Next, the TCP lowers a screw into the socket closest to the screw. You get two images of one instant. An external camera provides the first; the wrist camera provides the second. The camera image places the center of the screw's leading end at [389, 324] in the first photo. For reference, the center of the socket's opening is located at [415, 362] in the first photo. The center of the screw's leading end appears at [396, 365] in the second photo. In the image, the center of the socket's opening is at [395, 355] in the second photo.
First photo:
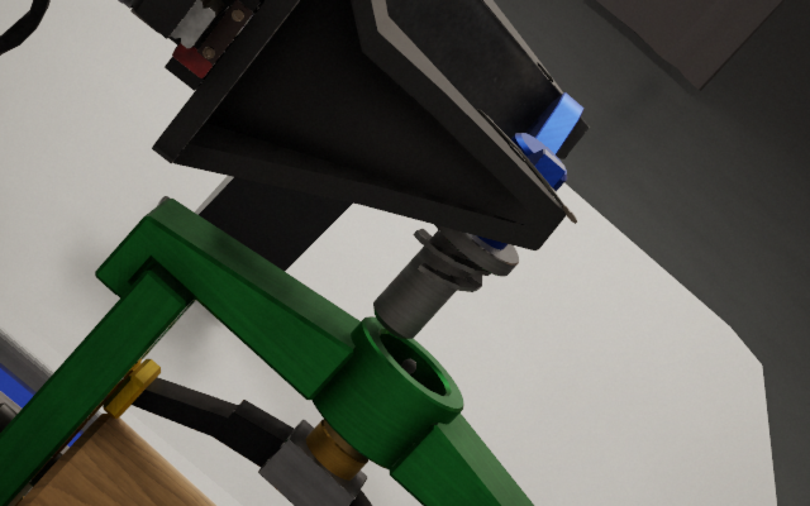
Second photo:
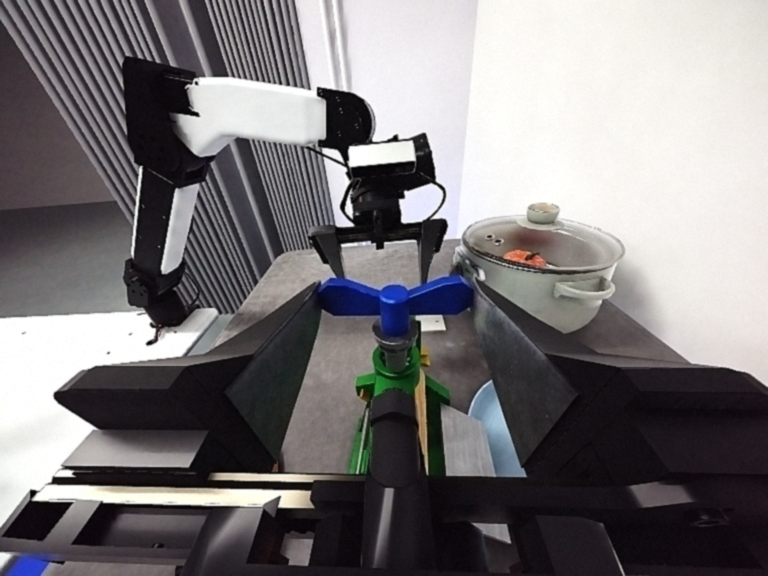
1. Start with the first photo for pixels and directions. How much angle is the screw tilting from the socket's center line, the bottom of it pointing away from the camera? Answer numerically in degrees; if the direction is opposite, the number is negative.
1.7
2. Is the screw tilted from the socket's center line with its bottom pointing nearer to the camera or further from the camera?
Further
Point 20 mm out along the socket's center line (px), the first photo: [474, 298]
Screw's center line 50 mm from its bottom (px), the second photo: [394, 296]
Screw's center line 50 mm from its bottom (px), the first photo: [537, 161]
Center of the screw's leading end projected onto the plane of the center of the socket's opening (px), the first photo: [381, 333]
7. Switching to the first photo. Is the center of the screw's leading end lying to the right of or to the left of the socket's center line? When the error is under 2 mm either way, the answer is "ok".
Left
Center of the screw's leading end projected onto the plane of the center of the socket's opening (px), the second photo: [396, 368]
